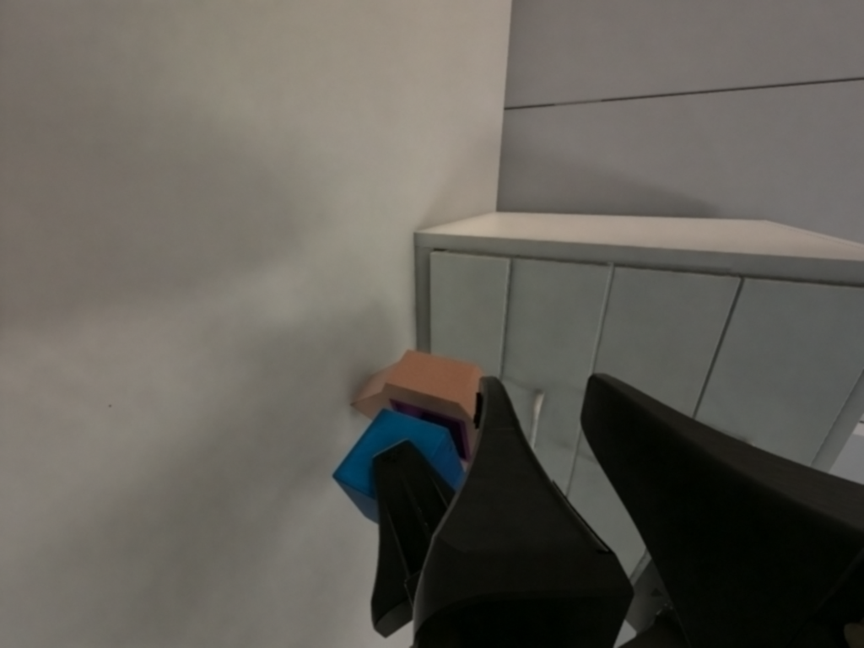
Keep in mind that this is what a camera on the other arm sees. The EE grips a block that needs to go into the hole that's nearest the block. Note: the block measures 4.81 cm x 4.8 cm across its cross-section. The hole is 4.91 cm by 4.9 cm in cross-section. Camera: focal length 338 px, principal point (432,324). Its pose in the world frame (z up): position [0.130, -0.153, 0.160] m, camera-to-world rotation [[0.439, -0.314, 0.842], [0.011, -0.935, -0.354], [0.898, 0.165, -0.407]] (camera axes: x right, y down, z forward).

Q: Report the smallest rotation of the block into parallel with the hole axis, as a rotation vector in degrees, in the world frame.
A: [-2, 4, 1]

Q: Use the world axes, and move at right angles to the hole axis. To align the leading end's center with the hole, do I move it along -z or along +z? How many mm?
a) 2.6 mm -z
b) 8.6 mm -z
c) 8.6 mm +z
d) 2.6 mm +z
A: b

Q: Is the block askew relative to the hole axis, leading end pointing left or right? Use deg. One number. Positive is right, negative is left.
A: 5

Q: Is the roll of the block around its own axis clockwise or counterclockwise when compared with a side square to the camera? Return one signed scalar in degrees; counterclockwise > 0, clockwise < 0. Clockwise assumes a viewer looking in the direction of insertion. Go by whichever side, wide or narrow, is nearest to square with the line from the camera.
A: 32

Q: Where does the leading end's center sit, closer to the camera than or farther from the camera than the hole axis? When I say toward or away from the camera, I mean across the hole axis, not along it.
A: closer

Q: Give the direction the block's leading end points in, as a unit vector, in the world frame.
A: [0.93, 0.36, 0.08]

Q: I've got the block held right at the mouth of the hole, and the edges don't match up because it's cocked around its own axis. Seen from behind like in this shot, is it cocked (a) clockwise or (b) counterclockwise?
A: b

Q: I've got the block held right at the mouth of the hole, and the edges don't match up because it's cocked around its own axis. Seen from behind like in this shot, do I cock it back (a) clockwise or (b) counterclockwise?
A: a

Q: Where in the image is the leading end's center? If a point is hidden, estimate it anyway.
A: (424,440)

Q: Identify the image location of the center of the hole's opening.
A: (431,432)

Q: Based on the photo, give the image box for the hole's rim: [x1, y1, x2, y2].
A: [394, 402, 466, 459]

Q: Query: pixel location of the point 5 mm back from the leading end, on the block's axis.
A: (420,447)

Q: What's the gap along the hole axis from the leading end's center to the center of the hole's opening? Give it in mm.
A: 19.3 mm

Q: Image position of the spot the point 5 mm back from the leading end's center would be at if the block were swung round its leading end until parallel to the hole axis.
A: (421,447)

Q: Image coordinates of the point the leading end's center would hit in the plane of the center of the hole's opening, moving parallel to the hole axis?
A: (437,415)
